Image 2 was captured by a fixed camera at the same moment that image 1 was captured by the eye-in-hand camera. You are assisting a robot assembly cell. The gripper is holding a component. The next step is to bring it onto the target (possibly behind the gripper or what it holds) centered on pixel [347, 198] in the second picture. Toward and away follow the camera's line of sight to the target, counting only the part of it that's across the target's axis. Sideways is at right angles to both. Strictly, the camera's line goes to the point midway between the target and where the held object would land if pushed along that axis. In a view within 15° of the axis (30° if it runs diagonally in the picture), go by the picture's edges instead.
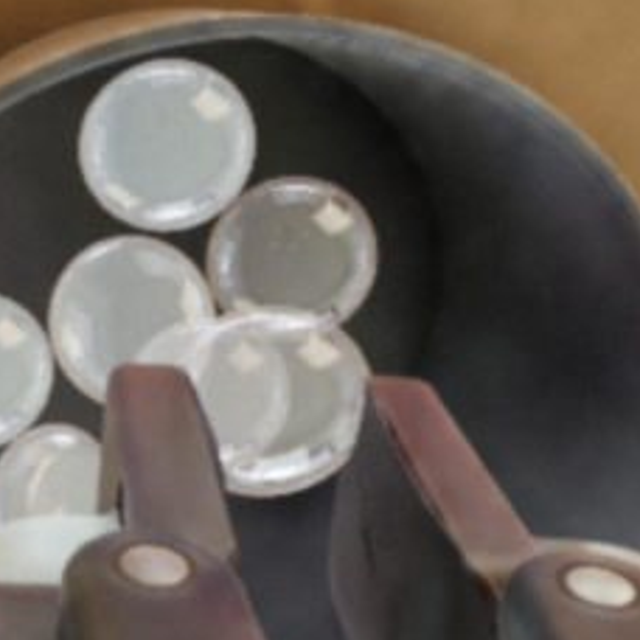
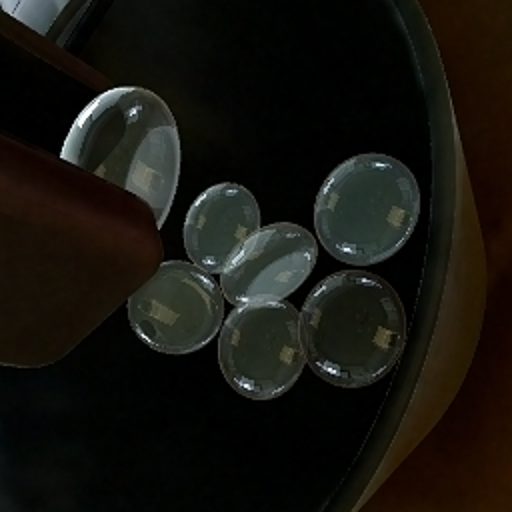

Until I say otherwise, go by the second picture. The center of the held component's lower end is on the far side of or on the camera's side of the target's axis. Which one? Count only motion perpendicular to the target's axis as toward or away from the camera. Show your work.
The second picture: leading end at [148, 183], target at [347, 198]
The first picture: leading end at [260, 379], target at [176, 163]
Let g be the gap along the axis, d the offset away from the second picture's camera, and s the offset downward in the second picture
s ≈ 9.6 mm
In the second picture it looks 20.5 mm out along the axis: 0.61 g + 0.79 d - 0.07 s = 20.5
In the first picture it looks -2.4 mm across the axis (right is positive): -1.0 d - 0.08 s = -2.4
Solving: g = 32.6 mm, d = 1.6 mm
So: Far side

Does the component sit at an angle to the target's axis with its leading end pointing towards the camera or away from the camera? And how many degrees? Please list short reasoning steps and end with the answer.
If it were straight, the component would be seen about 57° from end-on
It's seen about 66° from end-on
Its back end leans 66 - 57 = 9° away from the camera, so its leading end points towards the camera
So: Towards, 9 degrees

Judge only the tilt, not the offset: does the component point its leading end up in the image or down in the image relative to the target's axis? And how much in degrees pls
Up, 7 degrees

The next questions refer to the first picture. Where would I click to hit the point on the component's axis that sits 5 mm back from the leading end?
[267, 412]

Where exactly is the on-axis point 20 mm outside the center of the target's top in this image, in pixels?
[212, 232]

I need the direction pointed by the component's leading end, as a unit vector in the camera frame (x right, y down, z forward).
[-0.01, -0.51, 0.86]

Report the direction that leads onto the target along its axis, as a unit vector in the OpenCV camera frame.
[-0.09, -0.36, 0.93]

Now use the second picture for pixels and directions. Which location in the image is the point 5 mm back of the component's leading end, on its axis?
[105, 171]

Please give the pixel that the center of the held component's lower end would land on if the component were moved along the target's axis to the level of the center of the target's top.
[313, 249]

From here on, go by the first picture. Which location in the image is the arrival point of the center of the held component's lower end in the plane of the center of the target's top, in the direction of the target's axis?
[194, 246]

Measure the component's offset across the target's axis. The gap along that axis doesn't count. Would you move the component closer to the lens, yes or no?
Yes

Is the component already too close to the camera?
No
